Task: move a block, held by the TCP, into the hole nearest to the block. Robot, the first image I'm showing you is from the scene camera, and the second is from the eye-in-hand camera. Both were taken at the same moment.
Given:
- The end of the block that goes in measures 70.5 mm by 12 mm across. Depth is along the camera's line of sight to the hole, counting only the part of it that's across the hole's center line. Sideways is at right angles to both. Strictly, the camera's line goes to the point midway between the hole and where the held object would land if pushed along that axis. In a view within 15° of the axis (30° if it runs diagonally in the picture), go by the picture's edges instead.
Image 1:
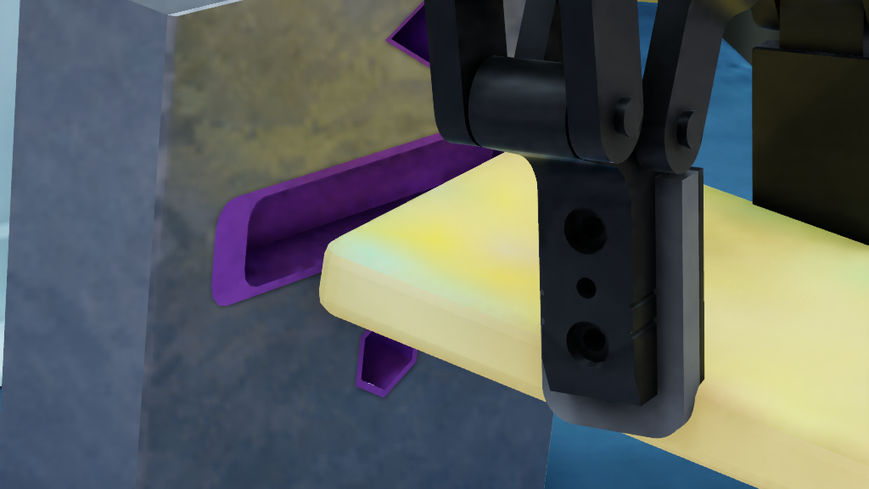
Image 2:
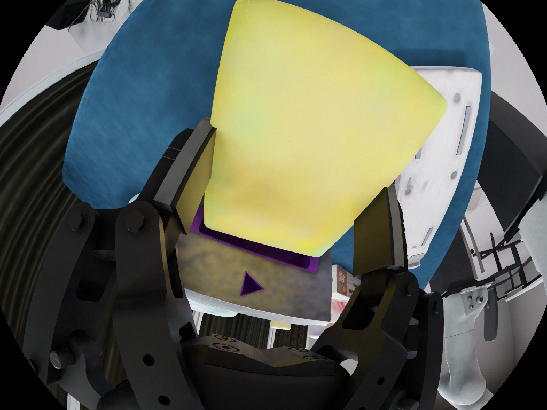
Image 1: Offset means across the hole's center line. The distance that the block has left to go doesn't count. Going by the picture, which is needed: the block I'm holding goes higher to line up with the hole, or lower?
higher
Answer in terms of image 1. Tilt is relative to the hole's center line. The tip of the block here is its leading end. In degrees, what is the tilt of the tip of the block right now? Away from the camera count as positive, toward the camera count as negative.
-9°
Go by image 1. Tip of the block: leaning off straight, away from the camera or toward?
Toward
